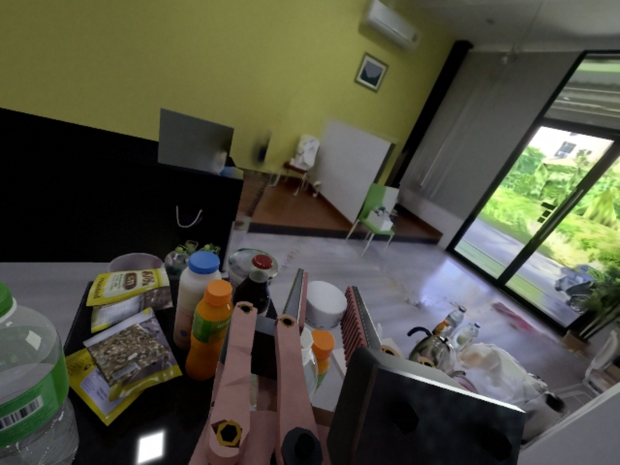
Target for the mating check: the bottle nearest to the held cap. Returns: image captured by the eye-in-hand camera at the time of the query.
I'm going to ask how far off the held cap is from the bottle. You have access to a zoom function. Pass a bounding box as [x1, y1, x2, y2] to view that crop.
[260, 270, 400, 410]
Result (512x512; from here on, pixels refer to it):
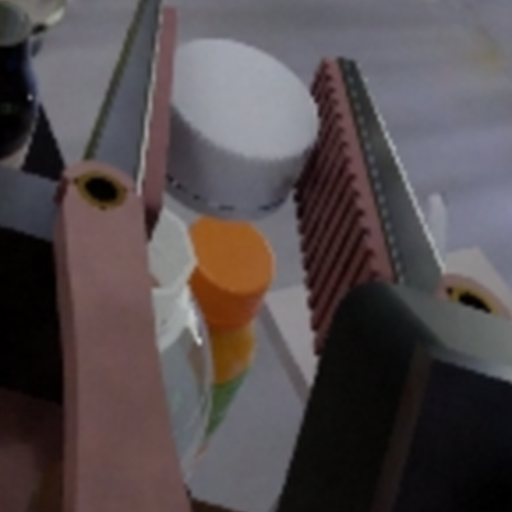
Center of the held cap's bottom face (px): [214, 153]
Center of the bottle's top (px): [139, 243]
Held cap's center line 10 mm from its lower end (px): [233, 113]
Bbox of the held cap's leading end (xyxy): [135, 93, 292, 222]
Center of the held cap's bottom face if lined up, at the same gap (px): [195, 121]
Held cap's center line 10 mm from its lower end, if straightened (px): [233, 113]
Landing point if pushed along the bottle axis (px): [156, 276]
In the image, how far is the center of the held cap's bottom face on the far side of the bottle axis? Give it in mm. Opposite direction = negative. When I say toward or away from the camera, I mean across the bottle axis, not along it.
-5.3
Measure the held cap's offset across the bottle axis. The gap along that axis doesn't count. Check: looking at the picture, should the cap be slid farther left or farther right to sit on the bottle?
Farther left
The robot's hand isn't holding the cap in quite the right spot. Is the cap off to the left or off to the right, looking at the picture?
It's off to the right.
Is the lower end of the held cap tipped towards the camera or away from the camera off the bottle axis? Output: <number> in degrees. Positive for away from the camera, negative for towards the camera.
0
